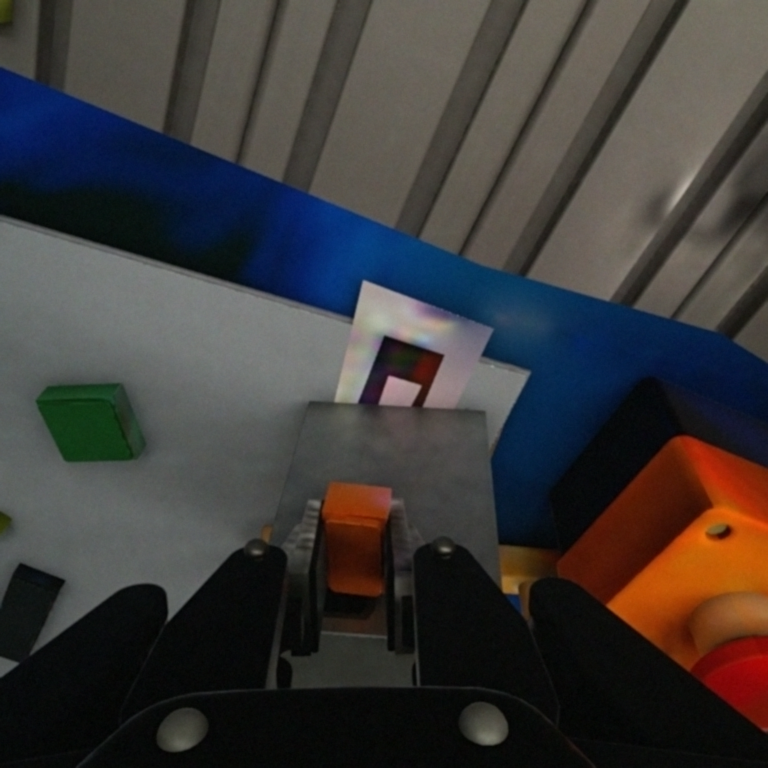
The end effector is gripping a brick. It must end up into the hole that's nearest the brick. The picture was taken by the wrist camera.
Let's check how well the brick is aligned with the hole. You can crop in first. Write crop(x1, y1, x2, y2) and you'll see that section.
crop(240, 430, 460, 650)
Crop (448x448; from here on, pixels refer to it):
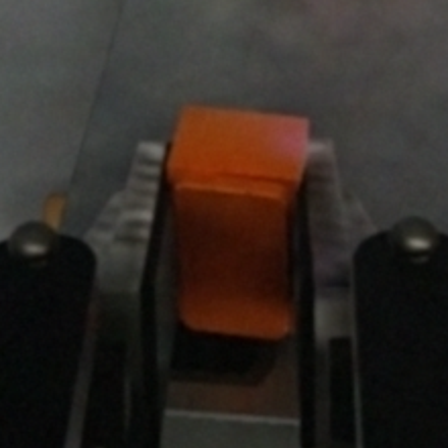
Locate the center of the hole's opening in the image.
[187, 317]
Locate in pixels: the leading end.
[241, 302]
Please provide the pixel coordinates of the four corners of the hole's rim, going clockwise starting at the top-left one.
[122, 263], [268, 273], [257, 375], [99, 363]
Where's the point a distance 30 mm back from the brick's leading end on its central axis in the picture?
[237, 156]
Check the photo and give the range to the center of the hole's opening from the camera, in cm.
18.5 cm
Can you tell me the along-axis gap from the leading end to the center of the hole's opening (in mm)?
2.9 mm
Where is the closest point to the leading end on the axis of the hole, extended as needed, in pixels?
[186, 303]
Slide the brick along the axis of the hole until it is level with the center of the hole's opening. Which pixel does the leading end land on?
[241, 316]
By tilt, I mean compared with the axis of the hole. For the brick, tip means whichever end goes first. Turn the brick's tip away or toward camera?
toward
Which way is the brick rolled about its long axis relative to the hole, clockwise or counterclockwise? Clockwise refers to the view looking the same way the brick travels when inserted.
clockwise
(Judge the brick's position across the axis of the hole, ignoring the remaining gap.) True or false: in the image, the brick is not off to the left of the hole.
True
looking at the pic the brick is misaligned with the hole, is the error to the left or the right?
to the right
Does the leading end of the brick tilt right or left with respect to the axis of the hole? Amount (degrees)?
right, 0.7 degrees
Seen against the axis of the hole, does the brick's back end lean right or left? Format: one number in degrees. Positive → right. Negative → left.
-0.7
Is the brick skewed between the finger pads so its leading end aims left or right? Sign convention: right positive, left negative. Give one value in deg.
-0.1
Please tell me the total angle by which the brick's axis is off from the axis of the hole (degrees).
4.0 degrees
